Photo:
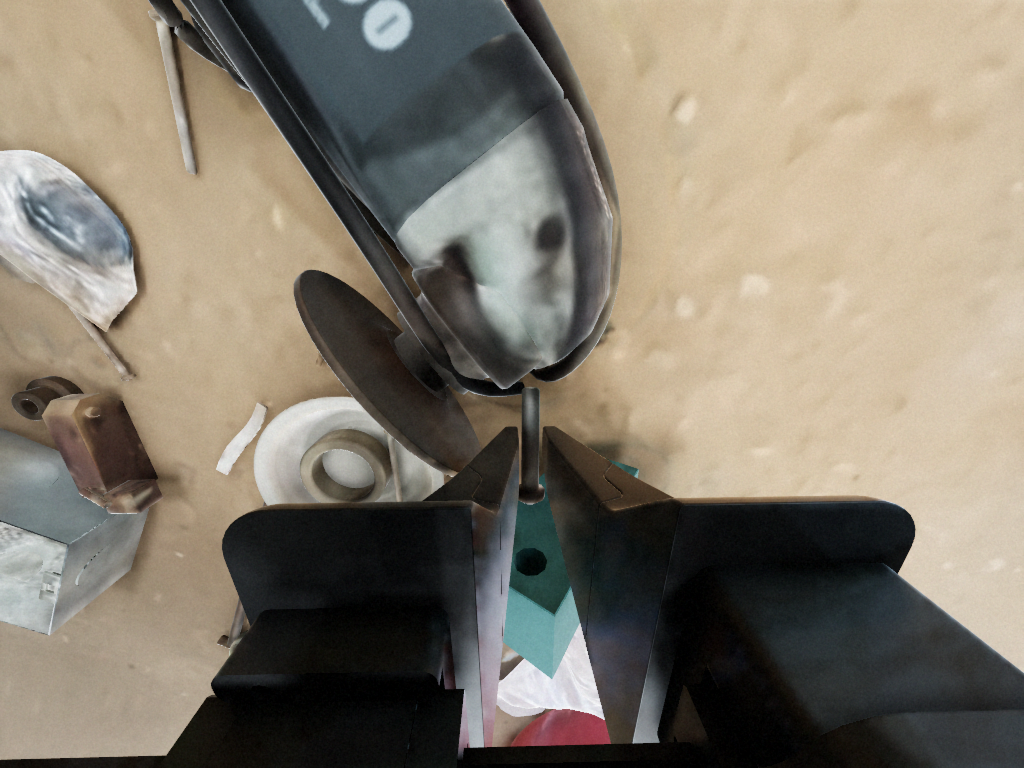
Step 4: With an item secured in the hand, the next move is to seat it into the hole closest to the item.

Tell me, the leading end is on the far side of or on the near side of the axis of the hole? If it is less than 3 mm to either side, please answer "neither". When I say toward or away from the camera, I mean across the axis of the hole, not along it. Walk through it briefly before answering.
Leading end at (529, 500), hole at (530, 561)
Gap along the axis ≈ 32.1 mm
Pushed straight in, it lands at (529, 569)
Its miss has a component of 8.6 px to the near side
Scale that way ≈ 2.25 px/mm
Offset = 8.6 / 2.25 = 3.8 mm
Answer: Near side
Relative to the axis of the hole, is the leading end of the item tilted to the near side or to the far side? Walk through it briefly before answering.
Leading end at (529, 500)
30 mm back along its center line: (530, 414)
If it were straight, that would be at (530, 421)
The difference has a component of 8.7 px to the far side
At about 1.37 px/mm, that's 8.7 / 1.37 = 6.4 mm
Its back end leans asin(6.4 / 30) = 12° that way, so its leading end points to the near side
Answer: Near side
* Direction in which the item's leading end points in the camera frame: [0.00, 0.99, 0.14]
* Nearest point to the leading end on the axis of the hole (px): (530, 492)
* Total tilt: 12 deg
